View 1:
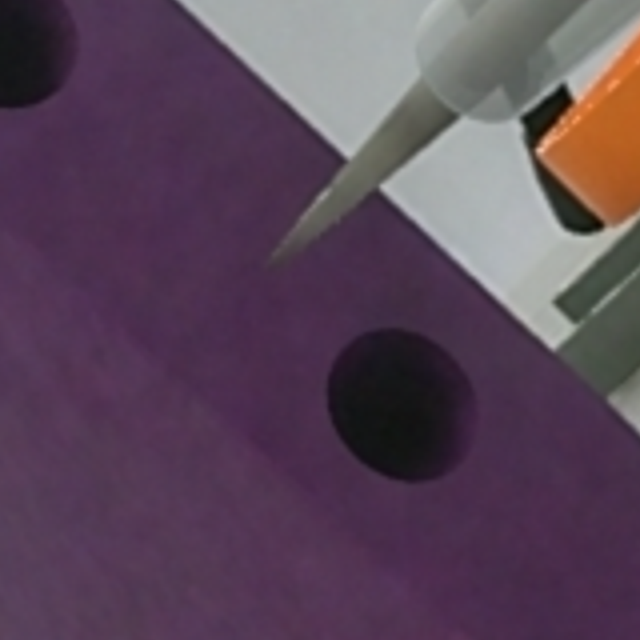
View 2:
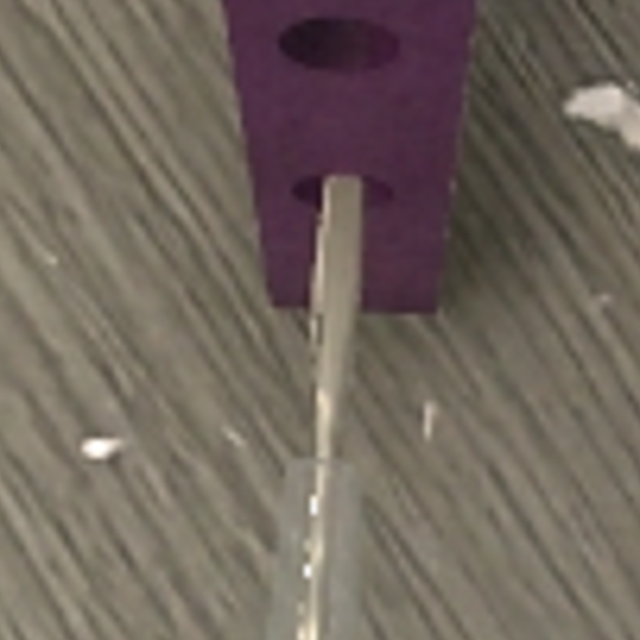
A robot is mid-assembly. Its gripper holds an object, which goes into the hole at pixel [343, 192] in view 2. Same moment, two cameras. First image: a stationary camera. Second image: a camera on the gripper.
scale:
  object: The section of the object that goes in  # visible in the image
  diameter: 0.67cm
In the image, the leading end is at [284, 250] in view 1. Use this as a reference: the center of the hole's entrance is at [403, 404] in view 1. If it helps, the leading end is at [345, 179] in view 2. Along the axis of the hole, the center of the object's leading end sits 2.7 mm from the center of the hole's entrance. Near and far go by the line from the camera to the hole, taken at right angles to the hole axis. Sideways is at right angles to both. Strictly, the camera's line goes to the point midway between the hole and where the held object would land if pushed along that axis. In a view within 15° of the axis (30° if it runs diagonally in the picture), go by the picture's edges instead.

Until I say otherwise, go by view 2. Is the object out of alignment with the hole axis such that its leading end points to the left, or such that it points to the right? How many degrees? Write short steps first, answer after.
Leading end at [345, 179]
30 mm back along its center line: [319, 553]
If it were straight, that would be at [328, 553]
The difference has a component of 9.2 px to the left
At about 12.97 px/mm, that's 9.2 / 12.97 = 0.7 mm
Its rear end leans asin(0.7 / 30) = 1° that way, so its leading end points to the right
Answer: Right, 1 degree

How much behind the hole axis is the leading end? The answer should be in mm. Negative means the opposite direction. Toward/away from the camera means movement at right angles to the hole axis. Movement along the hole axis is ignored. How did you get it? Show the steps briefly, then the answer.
View 2: leading end at [345, 179], hole at [343, 192]
View 1: leading end at [284, 250], hole at [403, 404]
Let g be the gap along the axis, d the offset away from view 2's camera, and s the offset to the right in view 2
s ≈ 0.1 mm
In view 2 it looks -1.0 mm out along the axis: 0.93 g + 0.36 d = -1.0
In view 1 it looks -9.8 mm across the axis (down is positive): 0.99 d - 0.1 s = -9.8
Solving: g = 2.8 mm, d = -9.9 mm
Answer: -9.9

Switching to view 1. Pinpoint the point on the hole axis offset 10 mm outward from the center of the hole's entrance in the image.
[484, 335]

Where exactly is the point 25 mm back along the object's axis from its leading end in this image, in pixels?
[494, 43]

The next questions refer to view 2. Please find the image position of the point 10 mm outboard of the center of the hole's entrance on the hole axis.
[337, 307]

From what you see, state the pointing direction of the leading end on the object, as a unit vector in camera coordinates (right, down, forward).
[0.07, -1.00, 0.07]

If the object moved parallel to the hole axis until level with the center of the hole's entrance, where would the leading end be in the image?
[346, 146]

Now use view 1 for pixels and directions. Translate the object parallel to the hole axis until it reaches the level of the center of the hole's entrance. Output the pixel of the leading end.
[265, 270]
